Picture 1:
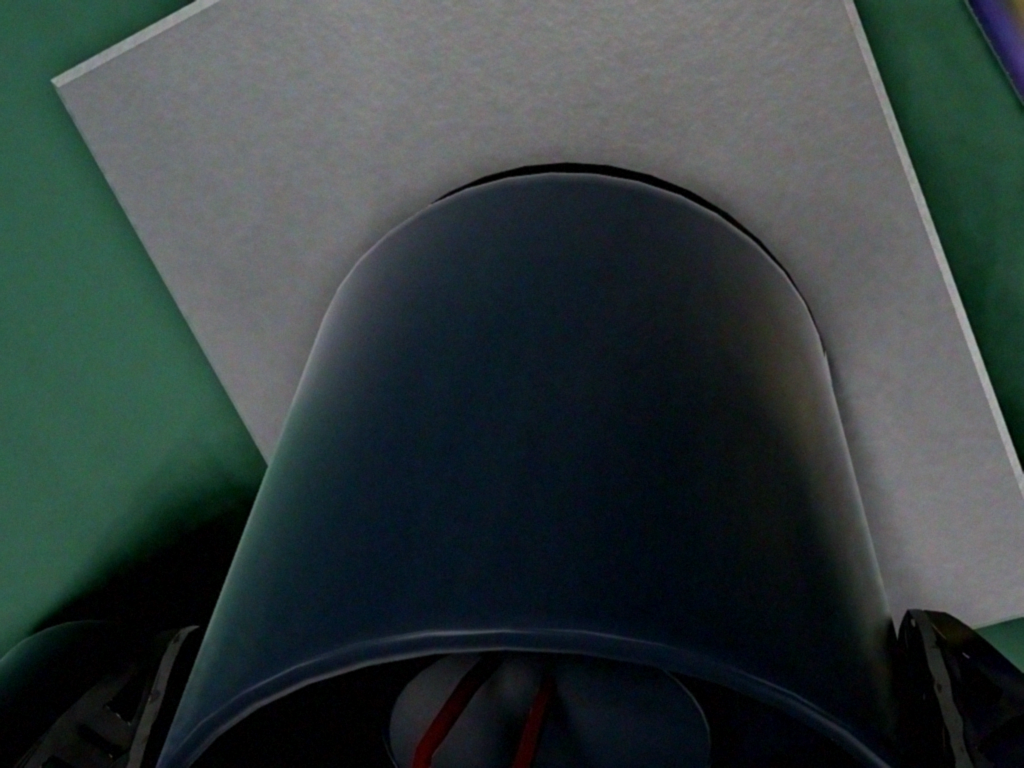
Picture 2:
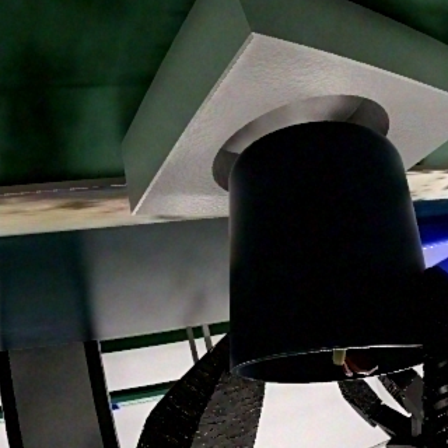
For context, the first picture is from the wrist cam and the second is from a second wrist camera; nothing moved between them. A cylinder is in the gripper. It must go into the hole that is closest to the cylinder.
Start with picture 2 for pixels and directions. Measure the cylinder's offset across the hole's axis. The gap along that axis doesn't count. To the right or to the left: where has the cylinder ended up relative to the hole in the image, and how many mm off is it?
To the right, 1.8 mm

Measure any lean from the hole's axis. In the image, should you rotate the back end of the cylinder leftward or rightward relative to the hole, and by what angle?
Rightward, 10°

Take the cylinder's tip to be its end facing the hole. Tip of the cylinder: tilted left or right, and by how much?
Right by 10°

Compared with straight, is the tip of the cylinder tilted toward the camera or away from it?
The tip is tilted 10° away from the camera.

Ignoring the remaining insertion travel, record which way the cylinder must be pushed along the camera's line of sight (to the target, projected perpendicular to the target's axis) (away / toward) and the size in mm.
Toward, 5.2 mm

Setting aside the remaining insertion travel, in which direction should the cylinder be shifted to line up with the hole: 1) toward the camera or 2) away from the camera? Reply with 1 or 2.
1
